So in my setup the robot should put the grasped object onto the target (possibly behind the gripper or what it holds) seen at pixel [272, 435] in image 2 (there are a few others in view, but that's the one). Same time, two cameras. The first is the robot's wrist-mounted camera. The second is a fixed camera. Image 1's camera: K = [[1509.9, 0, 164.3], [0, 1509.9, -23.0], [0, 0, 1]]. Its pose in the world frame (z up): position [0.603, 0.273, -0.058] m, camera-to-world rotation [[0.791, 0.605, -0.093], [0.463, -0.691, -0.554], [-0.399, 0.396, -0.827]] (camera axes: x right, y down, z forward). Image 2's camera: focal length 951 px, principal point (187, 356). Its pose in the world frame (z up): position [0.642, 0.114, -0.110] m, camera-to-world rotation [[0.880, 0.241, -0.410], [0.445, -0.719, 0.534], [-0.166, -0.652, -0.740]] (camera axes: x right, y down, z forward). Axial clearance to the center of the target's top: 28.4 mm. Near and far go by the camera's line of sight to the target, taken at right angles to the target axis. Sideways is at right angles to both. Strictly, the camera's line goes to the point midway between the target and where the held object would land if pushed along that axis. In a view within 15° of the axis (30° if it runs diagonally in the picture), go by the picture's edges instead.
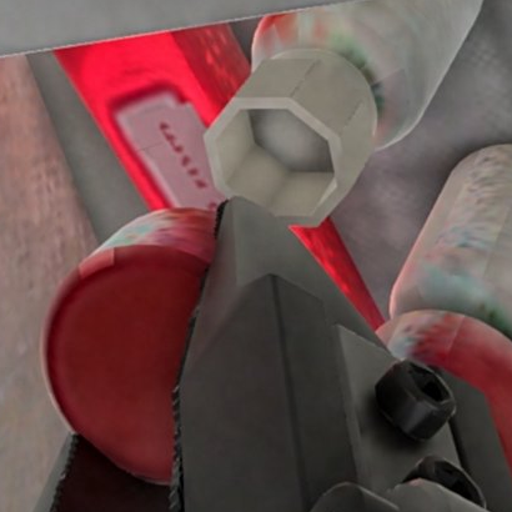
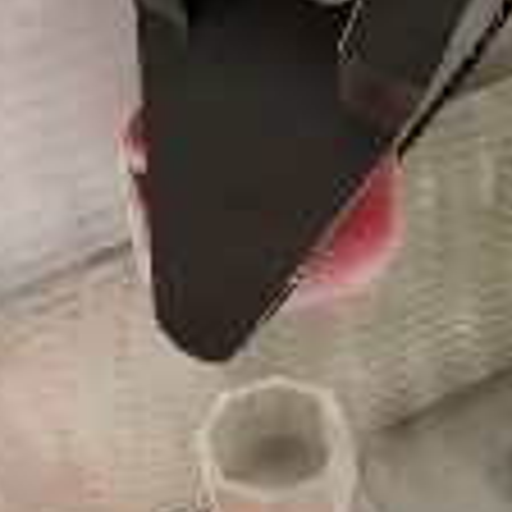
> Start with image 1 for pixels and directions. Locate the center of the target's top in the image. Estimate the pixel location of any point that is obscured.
(275, 162)

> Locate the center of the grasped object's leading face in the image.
(196, 318)

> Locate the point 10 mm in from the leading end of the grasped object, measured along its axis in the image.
(163, 358)

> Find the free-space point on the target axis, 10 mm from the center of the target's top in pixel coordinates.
(244, 208)

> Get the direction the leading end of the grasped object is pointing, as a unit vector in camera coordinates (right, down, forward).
[0.32, -0.15, 0.93]

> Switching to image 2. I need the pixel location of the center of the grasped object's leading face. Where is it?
(264, 251)

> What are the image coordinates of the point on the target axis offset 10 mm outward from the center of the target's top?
(263, 379)

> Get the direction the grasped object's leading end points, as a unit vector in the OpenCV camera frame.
[0.11, 0.84, 0.54]

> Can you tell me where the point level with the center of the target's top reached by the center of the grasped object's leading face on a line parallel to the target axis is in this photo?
(292, 438)

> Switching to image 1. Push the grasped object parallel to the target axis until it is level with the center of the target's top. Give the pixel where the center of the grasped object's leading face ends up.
(292, 172)

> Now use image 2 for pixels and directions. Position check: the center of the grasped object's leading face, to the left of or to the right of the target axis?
Right

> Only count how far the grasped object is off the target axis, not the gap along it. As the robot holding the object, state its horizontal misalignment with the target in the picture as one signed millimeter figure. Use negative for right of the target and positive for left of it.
-2 mm

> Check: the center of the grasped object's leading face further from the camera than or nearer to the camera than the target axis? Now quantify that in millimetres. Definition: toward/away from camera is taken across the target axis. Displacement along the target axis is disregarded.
1 mm nearer

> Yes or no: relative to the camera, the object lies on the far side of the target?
No

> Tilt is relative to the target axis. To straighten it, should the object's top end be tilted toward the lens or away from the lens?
Toward the lens, 16 degrees.

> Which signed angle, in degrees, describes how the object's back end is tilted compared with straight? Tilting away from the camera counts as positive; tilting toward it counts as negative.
+16°

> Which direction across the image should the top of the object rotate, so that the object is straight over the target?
Left

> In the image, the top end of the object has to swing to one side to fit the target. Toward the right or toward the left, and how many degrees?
Toward the left, 4°
